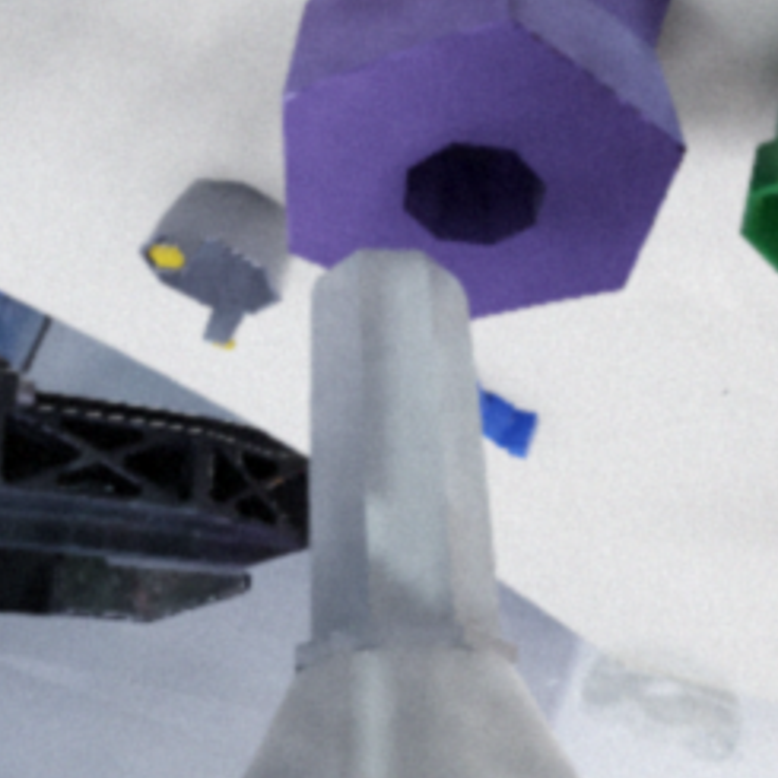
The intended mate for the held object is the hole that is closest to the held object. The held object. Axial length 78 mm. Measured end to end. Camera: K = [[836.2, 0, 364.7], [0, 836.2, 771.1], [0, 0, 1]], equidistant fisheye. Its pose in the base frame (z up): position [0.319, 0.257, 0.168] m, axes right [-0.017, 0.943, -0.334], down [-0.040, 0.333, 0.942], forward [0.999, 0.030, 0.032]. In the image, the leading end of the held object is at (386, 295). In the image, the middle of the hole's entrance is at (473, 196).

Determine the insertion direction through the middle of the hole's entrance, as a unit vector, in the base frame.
[0.22, -0.27, -0.94]
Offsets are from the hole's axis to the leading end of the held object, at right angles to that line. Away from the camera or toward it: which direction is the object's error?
Toward the camera.
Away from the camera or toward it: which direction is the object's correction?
Away from the camera.
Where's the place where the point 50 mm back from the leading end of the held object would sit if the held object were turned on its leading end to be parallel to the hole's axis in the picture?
(366, 594)
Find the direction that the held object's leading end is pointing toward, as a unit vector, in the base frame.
[0.21, -0.35, -0.91]
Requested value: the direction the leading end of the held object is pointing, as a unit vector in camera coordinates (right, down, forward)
[-0.03, -0.99, 0.17]
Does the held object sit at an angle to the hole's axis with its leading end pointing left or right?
left
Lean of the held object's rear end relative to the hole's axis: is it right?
yes
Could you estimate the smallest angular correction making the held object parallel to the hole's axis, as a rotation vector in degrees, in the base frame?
[5, 0, 1]
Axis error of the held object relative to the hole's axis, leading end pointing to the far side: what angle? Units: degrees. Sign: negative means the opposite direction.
-1
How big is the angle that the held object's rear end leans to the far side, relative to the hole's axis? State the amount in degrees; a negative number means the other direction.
1
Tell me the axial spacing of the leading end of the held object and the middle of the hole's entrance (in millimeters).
27.8 mm
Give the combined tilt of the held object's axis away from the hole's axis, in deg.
5°
